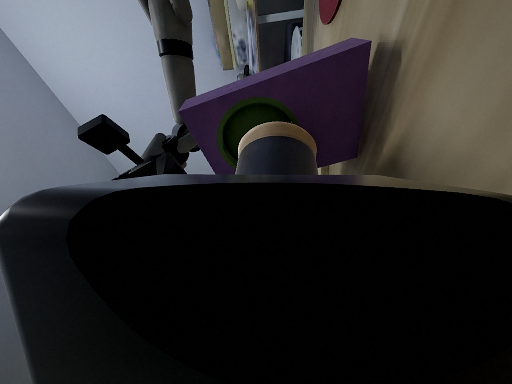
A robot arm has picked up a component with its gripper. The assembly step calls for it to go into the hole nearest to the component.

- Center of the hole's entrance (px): (258, 142)
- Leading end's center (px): (276, 152)
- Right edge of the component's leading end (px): (316, 149)
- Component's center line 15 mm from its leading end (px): (276, 163)
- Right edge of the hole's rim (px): (296, 133)
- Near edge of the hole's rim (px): (249, 104)
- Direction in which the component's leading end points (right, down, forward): [0.08, -0.86, 0.50]
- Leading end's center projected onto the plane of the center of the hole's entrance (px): (274, 145)
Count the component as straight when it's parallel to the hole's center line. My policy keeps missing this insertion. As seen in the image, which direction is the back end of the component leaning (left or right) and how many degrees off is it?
Left, 11 degrees
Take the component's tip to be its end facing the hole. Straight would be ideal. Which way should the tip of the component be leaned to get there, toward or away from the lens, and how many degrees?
Away from the lens, 13°
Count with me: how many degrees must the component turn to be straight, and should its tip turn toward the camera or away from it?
13 degrees, away from the camera.
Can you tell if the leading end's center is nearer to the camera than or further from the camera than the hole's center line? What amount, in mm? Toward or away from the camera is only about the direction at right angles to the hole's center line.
7.4 mm further
